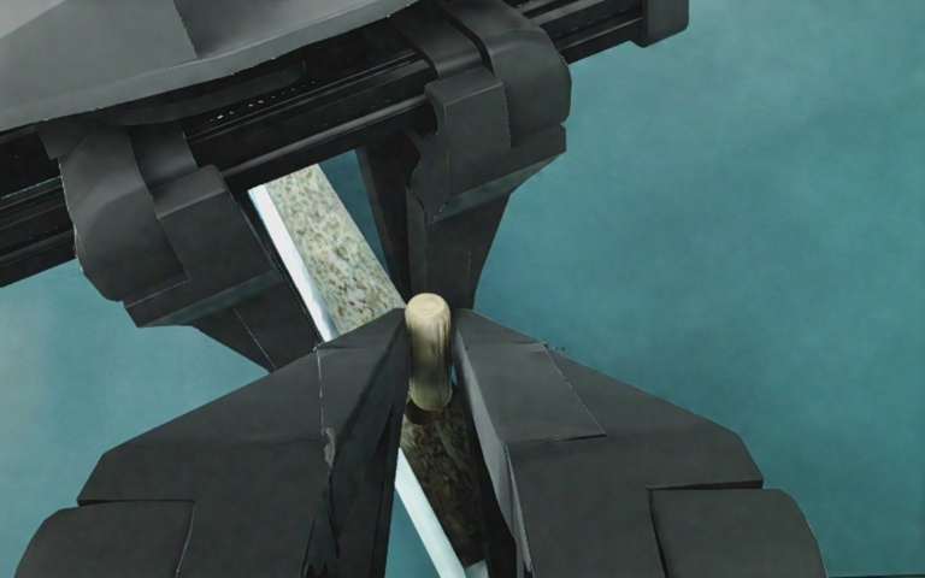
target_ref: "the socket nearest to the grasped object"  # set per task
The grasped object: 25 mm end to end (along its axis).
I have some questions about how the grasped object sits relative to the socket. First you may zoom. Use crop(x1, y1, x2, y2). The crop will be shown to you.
crop(310, 270, 500, 460)
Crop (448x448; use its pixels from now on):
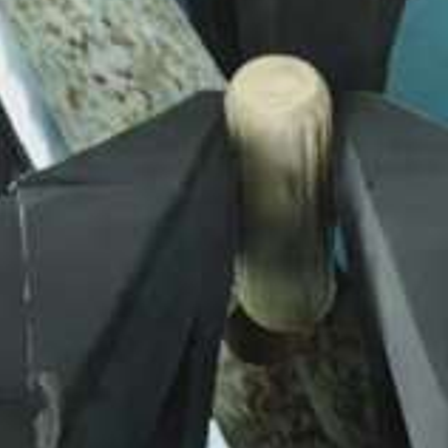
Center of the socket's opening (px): (270, 324)
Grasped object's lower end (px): (287, 306)
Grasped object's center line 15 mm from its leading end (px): (281, 173)
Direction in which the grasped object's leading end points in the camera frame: [0.01, 0.77, 0.64]
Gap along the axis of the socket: 1.4 mm
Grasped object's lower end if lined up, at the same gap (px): (267, 313)
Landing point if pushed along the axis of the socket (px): (290, 317)
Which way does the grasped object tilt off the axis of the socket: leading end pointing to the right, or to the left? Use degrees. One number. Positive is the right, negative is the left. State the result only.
-9
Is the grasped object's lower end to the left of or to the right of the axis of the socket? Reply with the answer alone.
Right
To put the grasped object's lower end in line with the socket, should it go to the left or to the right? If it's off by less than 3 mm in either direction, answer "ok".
ok
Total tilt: 9 deg
